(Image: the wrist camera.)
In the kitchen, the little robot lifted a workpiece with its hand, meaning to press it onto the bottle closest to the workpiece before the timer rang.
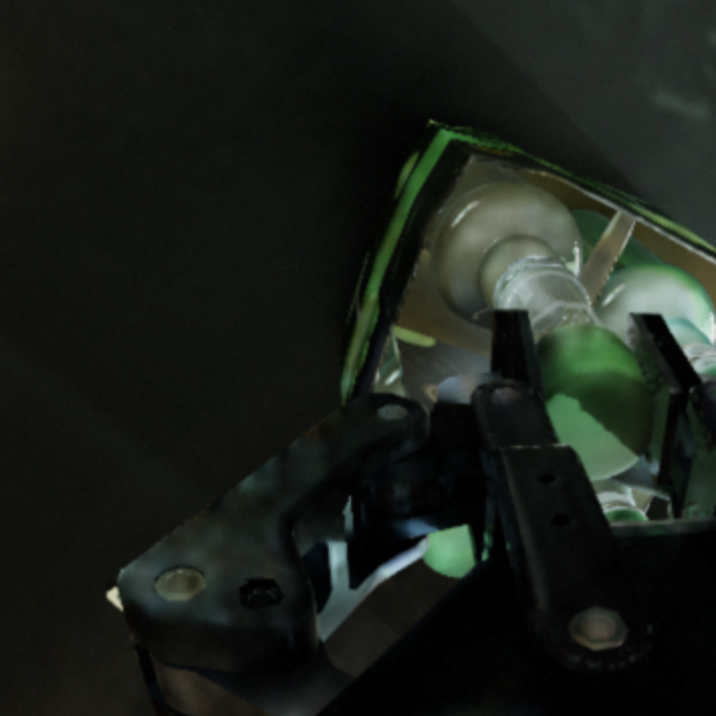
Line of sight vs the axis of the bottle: 28°
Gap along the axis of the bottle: 18 mm
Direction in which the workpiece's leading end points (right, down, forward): [0.05, -0.37, 0.93]
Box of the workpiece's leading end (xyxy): [520, 322, 634, 425]

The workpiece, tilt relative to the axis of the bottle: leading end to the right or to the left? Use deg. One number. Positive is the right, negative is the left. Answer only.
8

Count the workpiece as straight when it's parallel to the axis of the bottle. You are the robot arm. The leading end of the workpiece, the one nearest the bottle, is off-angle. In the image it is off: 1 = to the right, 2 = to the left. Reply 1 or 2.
1

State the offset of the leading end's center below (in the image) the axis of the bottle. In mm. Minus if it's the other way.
1
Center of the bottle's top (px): (564, 340)
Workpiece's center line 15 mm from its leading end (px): (588, 409)
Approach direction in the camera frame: [-0.08, -0.35, 0.93]
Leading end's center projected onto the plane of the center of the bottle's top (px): (556, 343)

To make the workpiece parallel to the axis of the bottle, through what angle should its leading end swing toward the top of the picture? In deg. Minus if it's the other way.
-1
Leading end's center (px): (578, 375)
